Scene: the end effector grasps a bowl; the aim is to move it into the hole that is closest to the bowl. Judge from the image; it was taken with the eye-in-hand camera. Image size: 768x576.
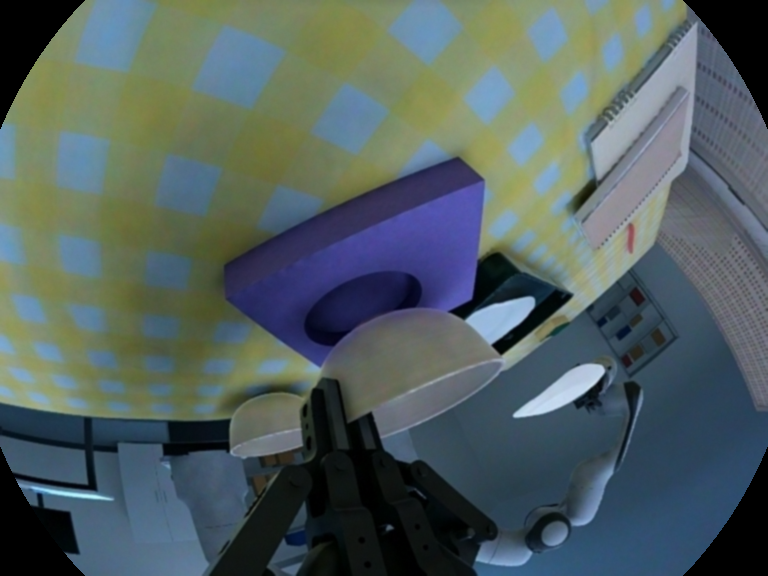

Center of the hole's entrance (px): (365, 314)
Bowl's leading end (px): (380, 331)
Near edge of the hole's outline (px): (349, 280)
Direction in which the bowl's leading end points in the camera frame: [-0.37, -0.74, 0.56]
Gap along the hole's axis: 14.8 mm
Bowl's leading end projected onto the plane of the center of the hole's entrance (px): (372, 314)
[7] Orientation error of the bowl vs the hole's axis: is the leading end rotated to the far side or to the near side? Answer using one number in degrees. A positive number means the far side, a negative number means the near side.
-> 2
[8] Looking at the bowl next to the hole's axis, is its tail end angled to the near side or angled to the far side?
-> Near side
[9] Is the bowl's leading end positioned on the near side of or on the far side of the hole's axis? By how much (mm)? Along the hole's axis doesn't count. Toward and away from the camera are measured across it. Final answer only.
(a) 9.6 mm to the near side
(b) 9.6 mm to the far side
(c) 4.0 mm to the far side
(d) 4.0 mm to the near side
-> c
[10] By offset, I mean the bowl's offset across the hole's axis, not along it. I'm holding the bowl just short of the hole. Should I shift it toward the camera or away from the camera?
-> I should shift it toward the camera.
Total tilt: 2 deg
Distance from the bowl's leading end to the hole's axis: 6.0 mm
